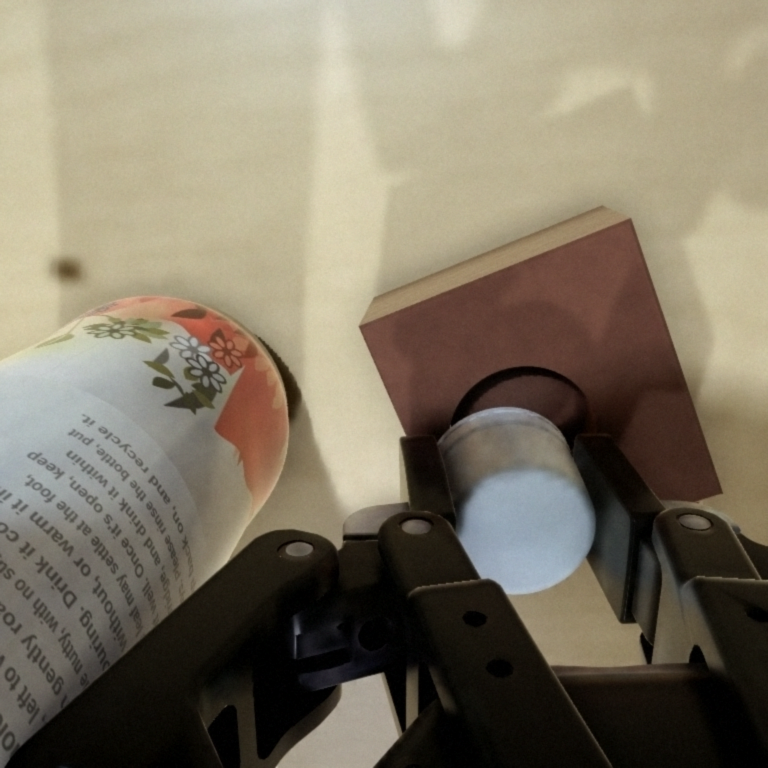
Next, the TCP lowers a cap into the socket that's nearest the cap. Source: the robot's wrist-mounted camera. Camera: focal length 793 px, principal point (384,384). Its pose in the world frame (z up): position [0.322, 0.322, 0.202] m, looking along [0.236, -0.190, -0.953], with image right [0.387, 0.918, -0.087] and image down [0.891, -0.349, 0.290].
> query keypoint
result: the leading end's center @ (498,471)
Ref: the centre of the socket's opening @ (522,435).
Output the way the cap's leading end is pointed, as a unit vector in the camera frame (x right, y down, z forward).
[-0.03, -0.39, 0.92]

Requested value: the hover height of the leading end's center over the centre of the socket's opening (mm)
6.9 mm

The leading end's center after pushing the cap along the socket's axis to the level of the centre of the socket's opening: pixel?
(496,458)

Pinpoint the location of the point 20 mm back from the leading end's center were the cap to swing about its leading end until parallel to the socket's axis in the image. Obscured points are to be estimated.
(503,511)

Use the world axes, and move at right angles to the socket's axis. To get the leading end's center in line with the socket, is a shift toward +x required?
no

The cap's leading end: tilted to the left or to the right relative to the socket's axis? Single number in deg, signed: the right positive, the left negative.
-5

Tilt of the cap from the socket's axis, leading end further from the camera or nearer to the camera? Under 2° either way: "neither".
nearer

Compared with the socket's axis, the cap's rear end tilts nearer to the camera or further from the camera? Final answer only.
further

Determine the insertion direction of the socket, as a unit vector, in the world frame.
[0.00, 0.00, -1.00]

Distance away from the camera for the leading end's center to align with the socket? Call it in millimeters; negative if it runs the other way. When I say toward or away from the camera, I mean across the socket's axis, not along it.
-4.7

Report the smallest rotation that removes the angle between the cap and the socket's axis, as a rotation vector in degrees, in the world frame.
[4, -8, 0]

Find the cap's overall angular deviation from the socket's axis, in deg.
9°
